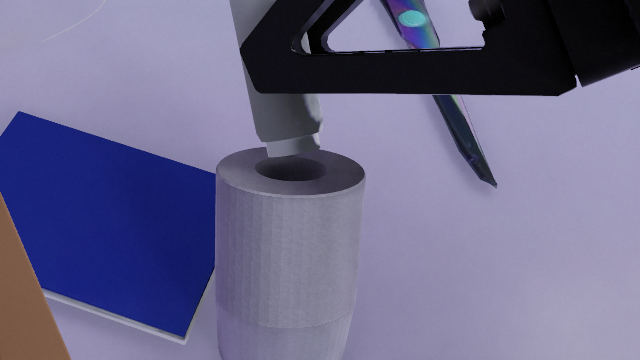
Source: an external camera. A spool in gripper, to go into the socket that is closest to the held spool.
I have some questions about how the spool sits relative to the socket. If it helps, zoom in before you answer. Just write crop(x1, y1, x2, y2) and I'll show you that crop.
crop(140, 0, 390, 250)
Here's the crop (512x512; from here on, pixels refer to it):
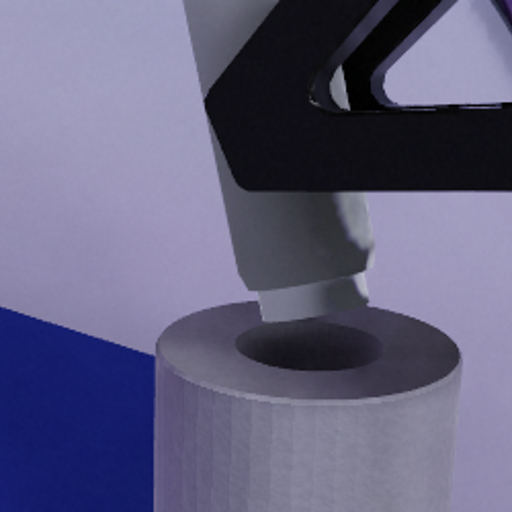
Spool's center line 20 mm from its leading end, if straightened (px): (323, 164)
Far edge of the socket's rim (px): (311, 321)
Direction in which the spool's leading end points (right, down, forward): [0.19, 0.97, 0.14]

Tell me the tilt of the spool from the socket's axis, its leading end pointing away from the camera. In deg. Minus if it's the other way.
-12
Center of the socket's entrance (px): (310, 345)
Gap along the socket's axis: 5 mm
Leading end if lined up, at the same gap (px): (311, 311)

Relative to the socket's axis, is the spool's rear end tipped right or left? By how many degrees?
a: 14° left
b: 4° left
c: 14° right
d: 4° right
a

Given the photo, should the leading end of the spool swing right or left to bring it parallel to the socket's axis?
Left
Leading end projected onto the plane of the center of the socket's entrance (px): (314, 346)
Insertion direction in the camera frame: [-0.06, 0.94, 0.34]
